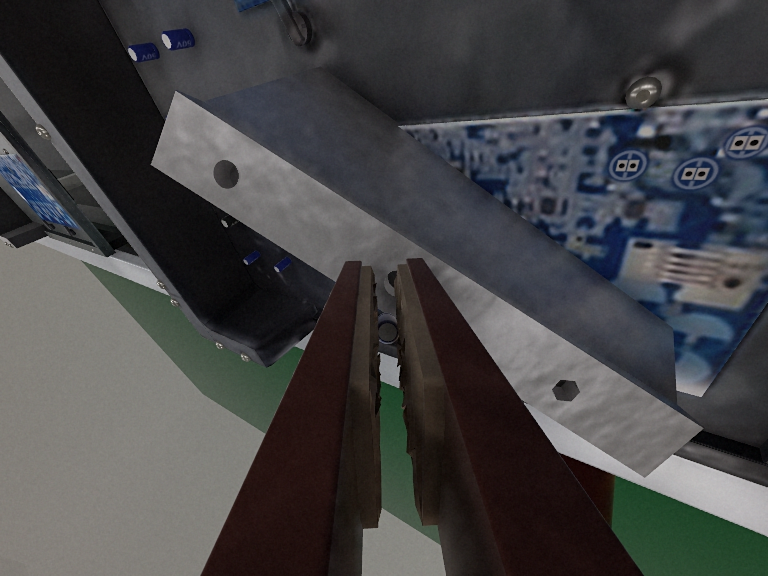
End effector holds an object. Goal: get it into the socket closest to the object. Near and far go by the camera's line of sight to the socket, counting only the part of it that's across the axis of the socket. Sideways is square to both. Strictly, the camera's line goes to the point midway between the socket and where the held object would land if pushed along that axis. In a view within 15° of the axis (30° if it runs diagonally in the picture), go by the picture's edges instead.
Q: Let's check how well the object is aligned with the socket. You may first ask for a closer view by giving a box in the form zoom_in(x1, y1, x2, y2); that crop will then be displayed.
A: zoom_in(340, 250, 460, 370)
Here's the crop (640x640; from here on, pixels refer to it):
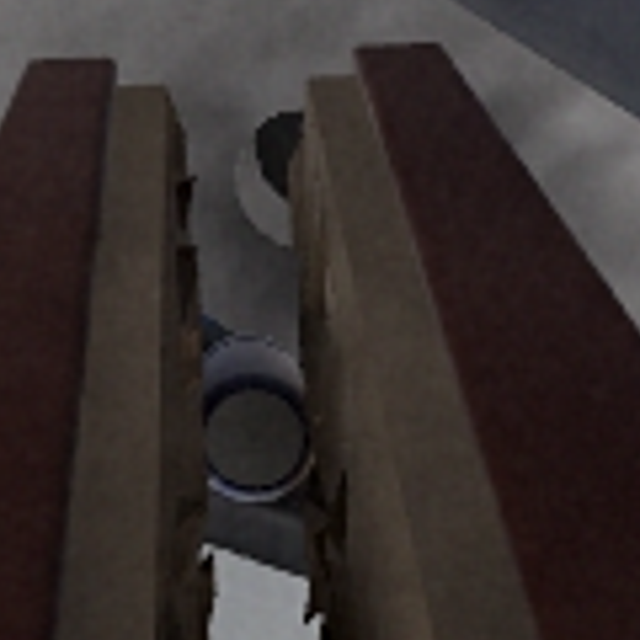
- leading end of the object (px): (247, 388)
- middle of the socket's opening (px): (307, 180)
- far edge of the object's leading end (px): (227, 442)
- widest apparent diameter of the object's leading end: 115 px
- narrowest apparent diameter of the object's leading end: 112 px
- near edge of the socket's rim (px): (334, 113)
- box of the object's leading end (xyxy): [190, 332, 304, 445]
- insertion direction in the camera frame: [0.14, -0.26, 0.96]
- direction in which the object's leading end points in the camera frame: [-0.02, -0.06, 1.00]
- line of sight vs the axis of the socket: 15°
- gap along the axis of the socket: 0.0059 m
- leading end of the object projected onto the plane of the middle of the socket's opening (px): (264, 343)
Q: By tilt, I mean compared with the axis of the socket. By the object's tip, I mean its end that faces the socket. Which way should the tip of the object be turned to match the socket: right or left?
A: Right
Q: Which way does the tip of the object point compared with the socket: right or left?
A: Left
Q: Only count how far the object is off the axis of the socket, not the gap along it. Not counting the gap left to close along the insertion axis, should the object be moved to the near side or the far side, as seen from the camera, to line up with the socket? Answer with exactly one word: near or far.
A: near
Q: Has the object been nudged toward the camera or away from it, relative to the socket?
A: Away from it
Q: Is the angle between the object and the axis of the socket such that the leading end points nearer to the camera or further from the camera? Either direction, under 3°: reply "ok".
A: further
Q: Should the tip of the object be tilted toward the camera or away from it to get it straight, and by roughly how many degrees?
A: Toward the camera, 14°
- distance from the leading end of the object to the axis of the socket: 0.0082 m
